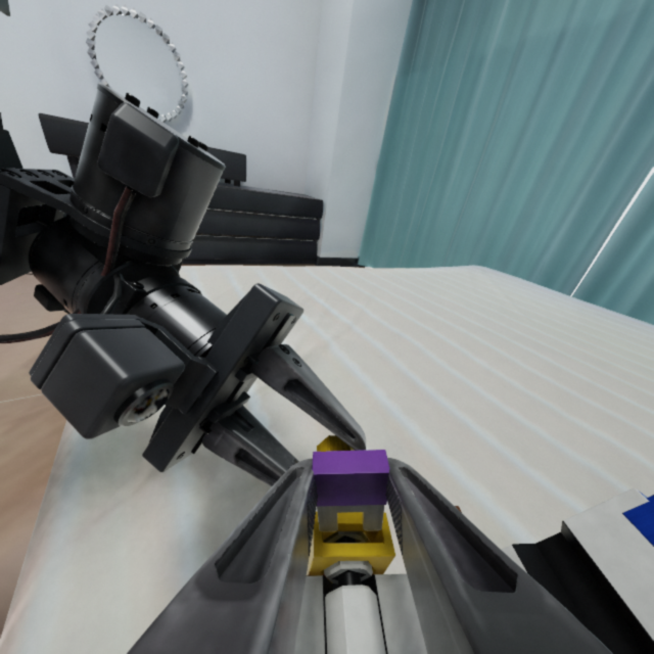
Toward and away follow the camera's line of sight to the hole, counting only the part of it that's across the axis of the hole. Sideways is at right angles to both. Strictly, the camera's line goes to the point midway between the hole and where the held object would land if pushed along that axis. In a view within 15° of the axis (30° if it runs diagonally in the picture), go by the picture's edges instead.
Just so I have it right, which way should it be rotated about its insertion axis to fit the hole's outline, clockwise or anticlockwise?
Anticlockwise
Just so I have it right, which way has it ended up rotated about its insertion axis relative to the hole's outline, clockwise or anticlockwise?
Clockwise
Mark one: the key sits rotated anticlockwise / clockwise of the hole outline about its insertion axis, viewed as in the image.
clockwise
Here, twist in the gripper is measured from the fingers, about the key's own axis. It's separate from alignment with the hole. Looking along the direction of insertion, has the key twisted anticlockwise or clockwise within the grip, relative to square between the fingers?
anticlockwise
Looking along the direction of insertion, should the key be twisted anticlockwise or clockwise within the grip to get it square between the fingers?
clockwise
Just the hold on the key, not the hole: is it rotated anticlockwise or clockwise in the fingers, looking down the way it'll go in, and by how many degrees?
Anticlockwise, 2.1°
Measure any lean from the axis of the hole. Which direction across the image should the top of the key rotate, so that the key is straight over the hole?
Right
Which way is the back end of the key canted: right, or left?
It's canted left.
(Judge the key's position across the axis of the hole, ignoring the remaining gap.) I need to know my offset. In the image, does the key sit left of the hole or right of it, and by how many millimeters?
Left of it, 1.6 mm
